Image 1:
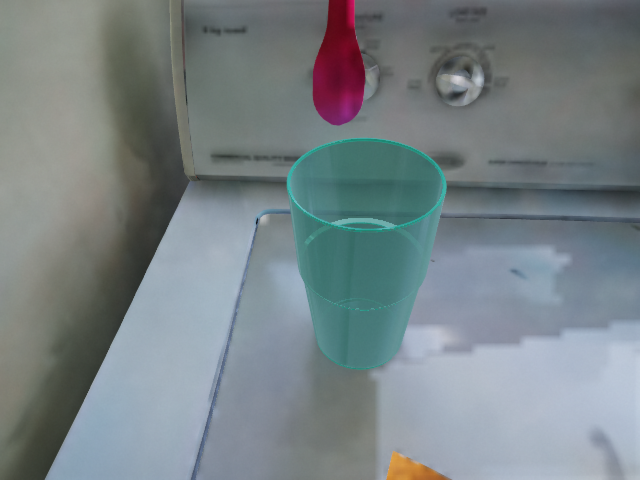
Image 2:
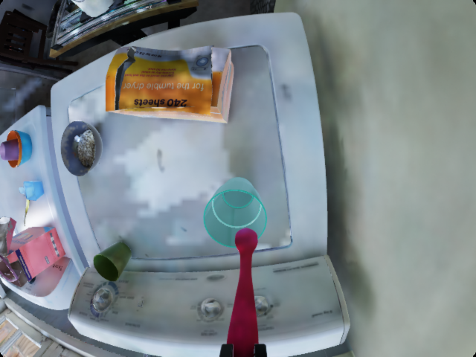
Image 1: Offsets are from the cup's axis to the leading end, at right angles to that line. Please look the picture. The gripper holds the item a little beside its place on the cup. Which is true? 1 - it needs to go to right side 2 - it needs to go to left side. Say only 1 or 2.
1

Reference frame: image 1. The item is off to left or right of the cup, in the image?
Left

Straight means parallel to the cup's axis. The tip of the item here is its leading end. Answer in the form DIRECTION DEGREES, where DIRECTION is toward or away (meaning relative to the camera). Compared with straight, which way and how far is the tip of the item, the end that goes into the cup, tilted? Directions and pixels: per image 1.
toward 7

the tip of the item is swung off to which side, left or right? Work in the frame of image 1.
left

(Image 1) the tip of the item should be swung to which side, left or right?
right
